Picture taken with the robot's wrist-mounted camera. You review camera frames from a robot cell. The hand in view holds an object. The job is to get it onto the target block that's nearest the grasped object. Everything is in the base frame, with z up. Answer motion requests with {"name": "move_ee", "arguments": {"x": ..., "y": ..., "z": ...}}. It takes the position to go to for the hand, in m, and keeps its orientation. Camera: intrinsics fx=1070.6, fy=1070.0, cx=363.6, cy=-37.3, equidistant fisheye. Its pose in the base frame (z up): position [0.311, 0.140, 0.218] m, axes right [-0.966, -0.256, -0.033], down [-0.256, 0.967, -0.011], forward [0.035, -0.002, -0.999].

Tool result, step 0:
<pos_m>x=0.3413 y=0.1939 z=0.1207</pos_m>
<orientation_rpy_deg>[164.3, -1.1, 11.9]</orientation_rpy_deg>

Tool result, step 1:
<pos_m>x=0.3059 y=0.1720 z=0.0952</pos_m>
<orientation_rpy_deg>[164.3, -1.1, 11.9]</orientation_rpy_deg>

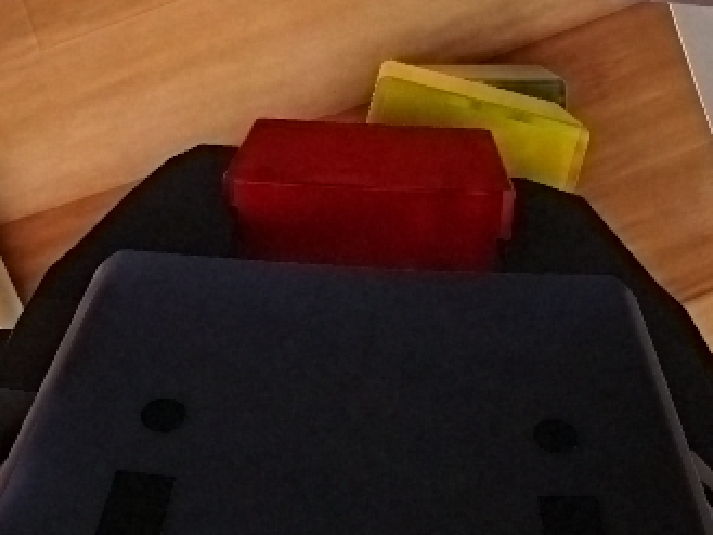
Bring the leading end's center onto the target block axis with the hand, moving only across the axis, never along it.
{"name": "move_ee", "arguments": {"x": 0.2951, "y": 0.1672, "z": 0.0952}}

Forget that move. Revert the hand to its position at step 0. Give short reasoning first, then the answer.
Now at x=0.3059 y=0.1720 z=0.0952
Move by x=0.0354 y=0.0219 z=0.0255
x: 0.3059 + 0.0354 = 0.3413
y: 0.1720 + 0.0219 = 0.1939
z: 0.0952 + 0.0255 = 0.1207
Answer: {"name": "move_ee", "arguments": {"x": 0.3413, "y": 0.1939, "z": 0.1207}}

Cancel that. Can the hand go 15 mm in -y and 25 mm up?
{"name": "move_ee", "arguments": {"x": 0.3059, "y": 0.1570, "z": 0.1202}}

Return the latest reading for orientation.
[164.3, -1.1, 11.9]
